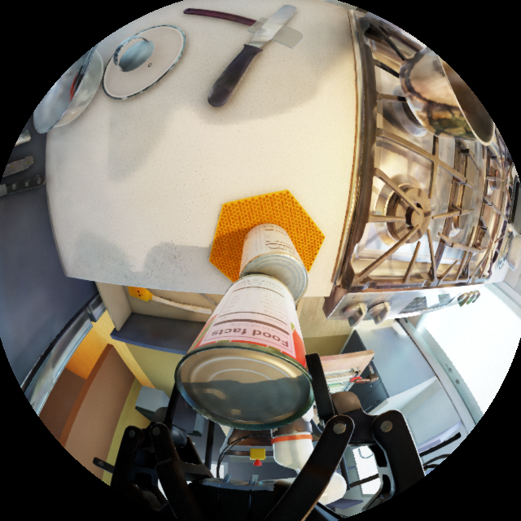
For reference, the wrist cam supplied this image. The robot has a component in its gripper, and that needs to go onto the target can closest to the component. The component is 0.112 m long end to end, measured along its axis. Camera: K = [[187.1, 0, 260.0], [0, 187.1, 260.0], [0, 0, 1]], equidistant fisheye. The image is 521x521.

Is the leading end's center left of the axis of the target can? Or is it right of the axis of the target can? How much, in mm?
Left, 18.5 mm
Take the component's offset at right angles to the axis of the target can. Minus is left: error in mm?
-18.5 mm
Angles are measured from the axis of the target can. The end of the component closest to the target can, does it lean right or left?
It leans right.
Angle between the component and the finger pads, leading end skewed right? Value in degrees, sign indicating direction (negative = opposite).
0
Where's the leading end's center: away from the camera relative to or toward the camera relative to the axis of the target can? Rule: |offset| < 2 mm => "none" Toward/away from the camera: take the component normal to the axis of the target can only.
Away
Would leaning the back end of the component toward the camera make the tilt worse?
Yes
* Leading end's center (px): (258, 309)
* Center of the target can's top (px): (274, 285)
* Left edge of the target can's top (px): (238, 288)
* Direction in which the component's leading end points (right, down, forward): [0.06, -0.19, 0.98]
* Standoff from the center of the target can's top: 12.9 mm
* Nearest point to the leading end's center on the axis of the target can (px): (275, 292)
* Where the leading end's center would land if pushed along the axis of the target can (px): (258, 301)
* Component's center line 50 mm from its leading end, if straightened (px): (259, 347)
